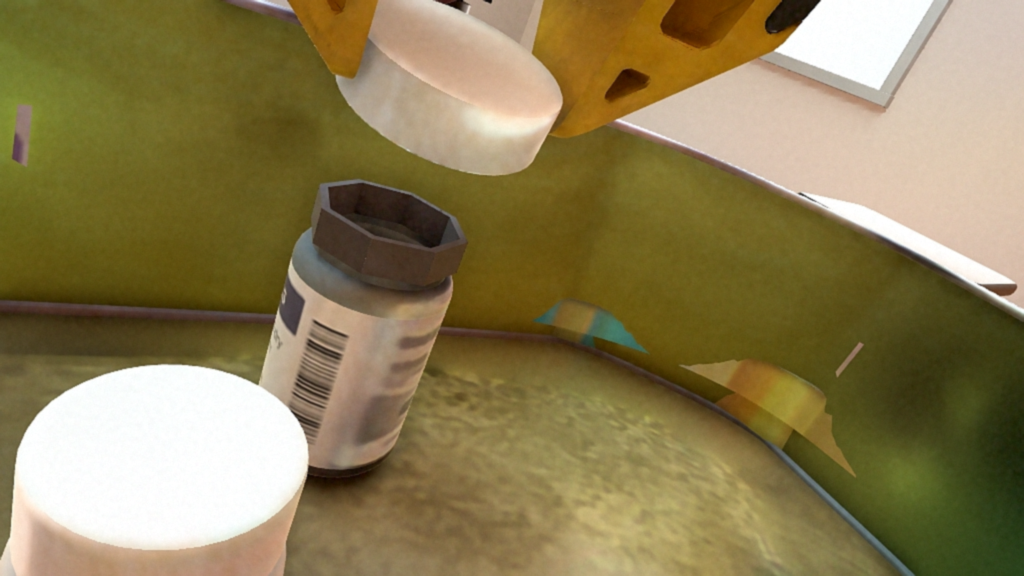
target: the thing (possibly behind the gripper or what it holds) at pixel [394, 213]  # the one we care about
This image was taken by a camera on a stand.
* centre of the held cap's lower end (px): x=439, y=111
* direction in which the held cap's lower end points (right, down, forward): [-0.43, 0.69, 0.58]
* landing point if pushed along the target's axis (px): x=401, y=227
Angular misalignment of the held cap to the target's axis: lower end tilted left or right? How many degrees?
left, 4°
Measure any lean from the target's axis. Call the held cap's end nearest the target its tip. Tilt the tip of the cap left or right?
Right
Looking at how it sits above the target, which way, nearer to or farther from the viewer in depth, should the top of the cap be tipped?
Away from the viewer
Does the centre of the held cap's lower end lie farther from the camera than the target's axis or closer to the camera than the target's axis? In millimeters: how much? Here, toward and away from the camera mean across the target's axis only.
closer, 5 mm
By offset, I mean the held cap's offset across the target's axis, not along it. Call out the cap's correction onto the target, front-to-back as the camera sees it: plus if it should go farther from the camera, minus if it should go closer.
+5 mm
